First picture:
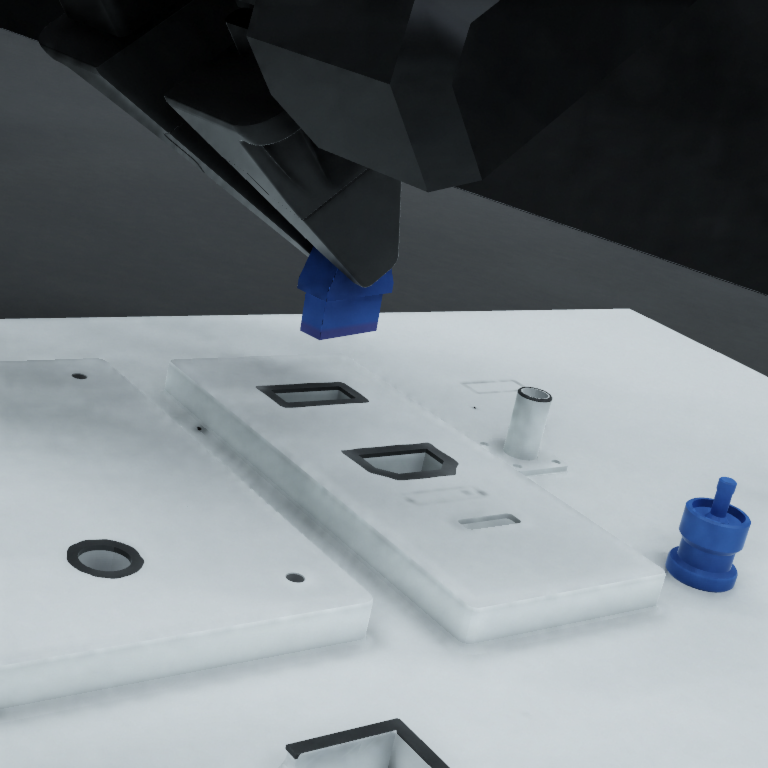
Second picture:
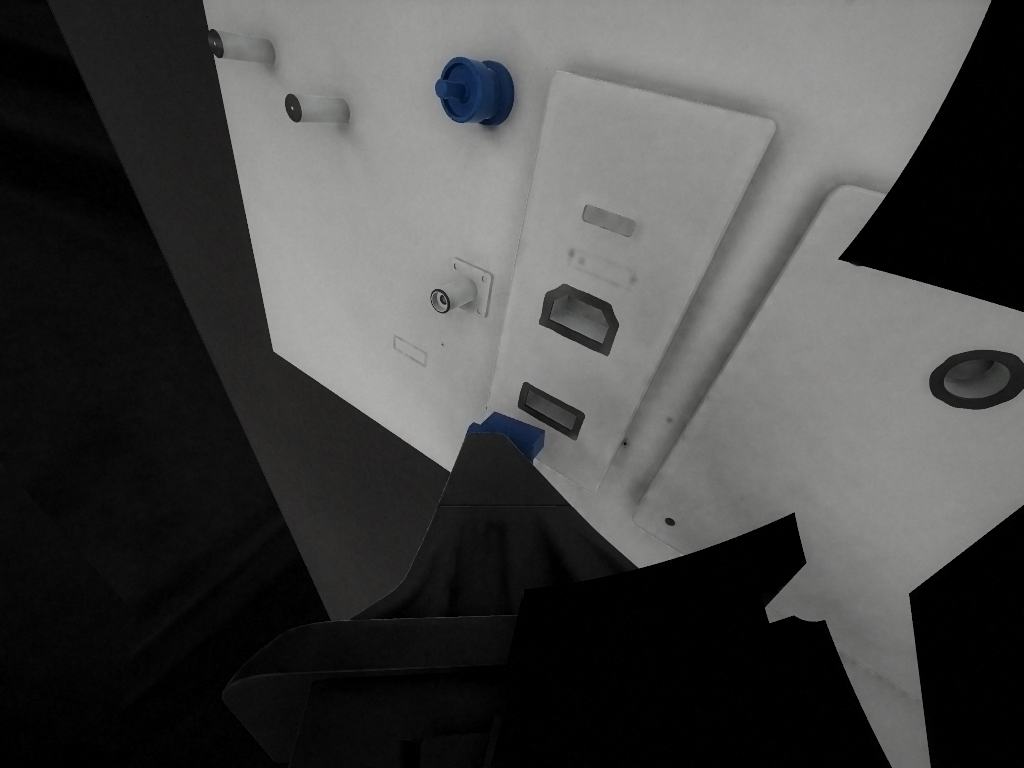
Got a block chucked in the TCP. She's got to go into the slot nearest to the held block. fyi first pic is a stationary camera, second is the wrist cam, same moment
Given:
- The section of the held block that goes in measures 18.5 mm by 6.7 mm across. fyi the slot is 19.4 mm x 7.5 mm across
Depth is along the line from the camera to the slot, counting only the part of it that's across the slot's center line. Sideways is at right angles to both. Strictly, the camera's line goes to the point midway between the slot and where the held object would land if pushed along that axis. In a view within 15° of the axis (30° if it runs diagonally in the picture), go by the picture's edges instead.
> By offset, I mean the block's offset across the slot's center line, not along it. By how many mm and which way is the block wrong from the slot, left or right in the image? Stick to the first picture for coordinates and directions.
2.7 mm right
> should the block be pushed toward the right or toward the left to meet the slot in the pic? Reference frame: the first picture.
toward the left
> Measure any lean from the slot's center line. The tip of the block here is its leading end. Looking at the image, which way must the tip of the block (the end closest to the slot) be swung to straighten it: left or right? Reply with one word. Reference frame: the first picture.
left
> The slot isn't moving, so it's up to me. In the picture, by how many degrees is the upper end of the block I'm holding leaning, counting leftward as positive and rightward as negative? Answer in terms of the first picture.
1.7°
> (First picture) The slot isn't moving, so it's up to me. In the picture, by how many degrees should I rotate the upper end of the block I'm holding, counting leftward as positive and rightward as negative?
-1.7°
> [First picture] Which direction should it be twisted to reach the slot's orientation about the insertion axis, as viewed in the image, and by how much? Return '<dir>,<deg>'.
clockwise,10.7
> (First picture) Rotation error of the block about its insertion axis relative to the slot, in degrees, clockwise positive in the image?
-10.7
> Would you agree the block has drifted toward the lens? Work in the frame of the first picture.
No
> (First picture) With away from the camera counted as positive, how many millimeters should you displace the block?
-1.1 mm
